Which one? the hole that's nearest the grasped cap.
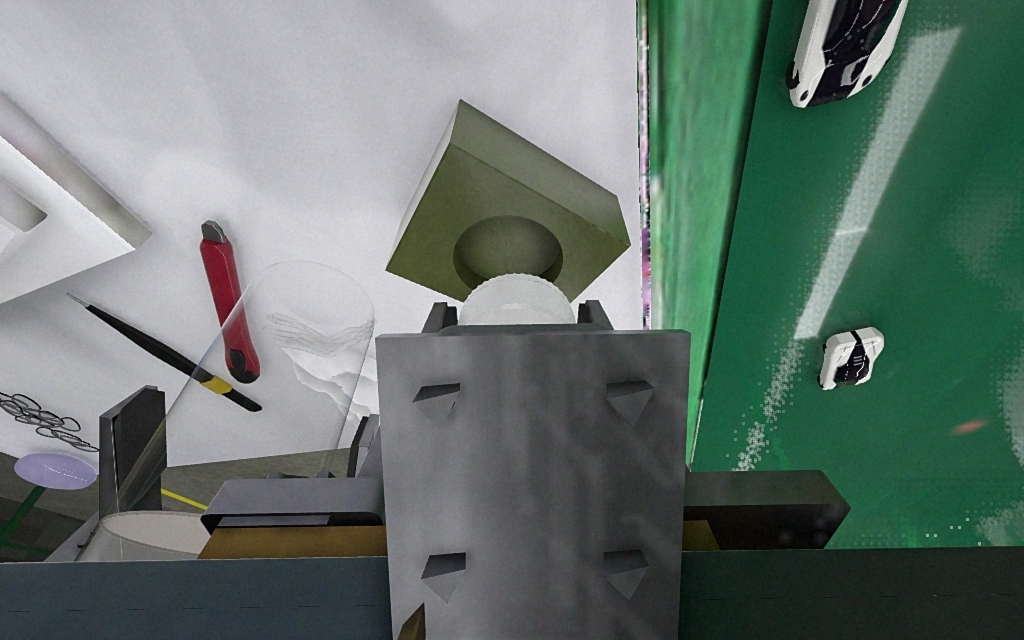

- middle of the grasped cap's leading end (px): (516, 323)
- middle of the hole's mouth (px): (508, 262)
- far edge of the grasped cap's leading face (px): (515, 366)
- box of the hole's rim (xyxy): [452, 215, 563, 300]
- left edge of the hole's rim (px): (453, 261)
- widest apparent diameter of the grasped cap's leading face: 114 px
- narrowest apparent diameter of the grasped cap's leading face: 93 px
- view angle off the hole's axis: 41°
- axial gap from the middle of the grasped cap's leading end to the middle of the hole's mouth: 31 mm
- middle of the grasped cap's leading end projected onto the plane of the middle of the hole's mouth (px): (516, 263)
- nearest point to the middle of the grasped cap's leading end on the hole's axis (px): (506, 321)
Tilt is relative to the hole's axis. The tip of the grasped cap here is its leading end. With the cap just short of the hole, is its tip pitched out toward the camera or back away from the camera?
Back away from the camera
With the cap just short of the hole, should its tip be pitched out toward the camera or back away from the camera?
Out toward the camera
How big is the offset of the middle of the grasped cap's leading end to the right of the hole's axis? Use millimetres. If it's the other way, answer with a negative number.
3
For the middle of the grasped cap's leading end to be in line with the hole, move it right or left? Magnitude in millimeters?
left, 3 mm
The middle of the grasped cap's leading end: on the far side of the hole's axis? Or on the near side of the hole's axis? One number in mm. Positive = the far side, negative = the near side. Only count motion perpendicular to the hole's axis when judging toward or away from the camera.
1
